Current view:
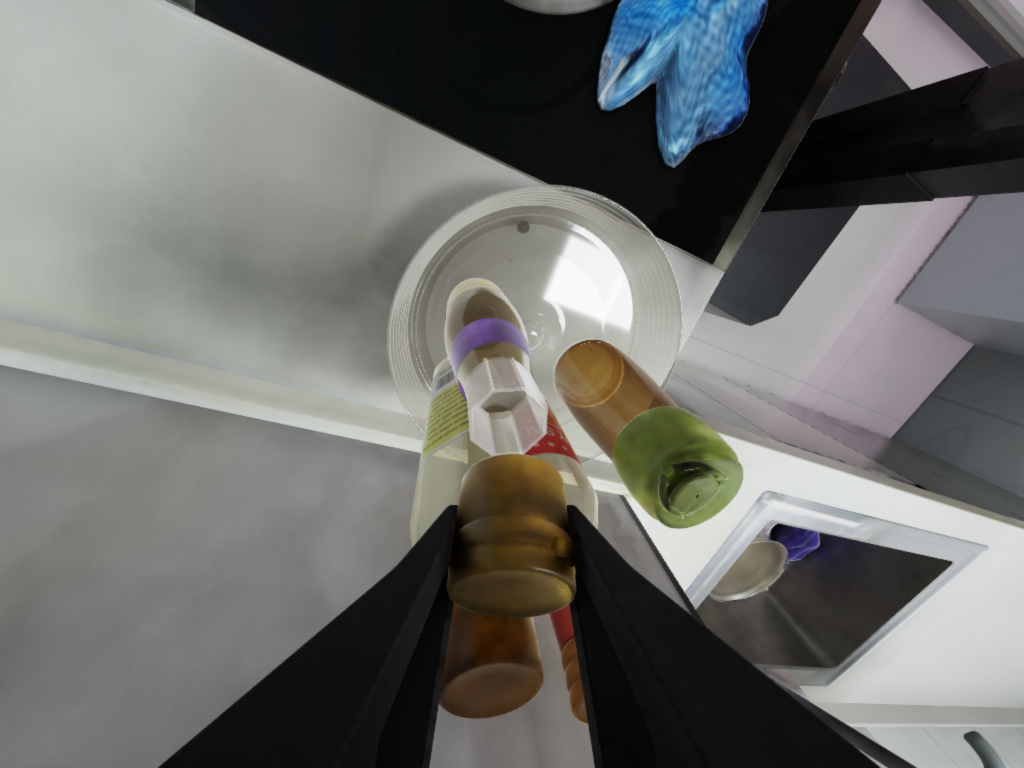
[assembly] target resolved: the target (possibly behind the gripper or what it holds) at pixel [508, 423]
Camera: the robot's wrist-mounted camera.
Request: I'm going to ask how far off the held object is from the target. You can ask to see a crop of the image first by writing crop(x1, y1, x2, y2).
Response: crop(340, 330, 630, 620)
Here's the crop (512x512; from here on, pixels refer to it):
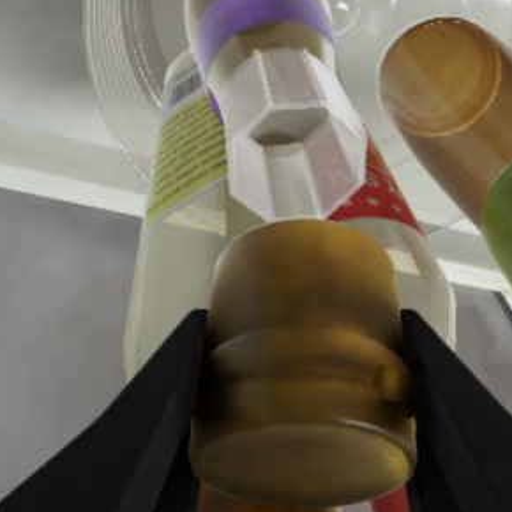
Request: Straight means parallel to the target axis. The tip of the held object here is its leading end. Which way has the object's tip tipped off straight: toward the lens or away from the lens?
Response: Toward the lens, by 12°.
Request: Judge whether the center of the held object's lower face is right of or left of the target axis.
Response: left
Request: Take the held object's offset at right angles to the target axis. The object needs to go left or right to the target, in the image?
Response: Right
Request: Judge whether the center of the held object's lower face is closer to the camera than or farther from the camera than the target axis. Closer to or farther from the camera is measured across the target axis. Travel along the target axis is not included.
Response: farther
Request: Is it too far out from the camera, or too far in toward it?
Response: Too far out from the camera, 17.7 mm.
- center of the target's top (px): [298, 165]
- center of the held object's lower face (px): [305, 275]
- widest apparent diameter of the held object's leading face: 180 px
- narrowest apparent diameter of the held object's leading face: 109 px
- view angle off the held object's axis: 55°
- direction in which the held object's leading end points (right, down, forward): [0.01, -0.61, 0.79]
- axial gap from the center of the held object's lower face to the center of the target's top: 10.2 mm
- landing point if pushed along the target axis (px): [297, 241]
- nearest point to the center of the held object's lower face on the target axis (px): [306, 194]
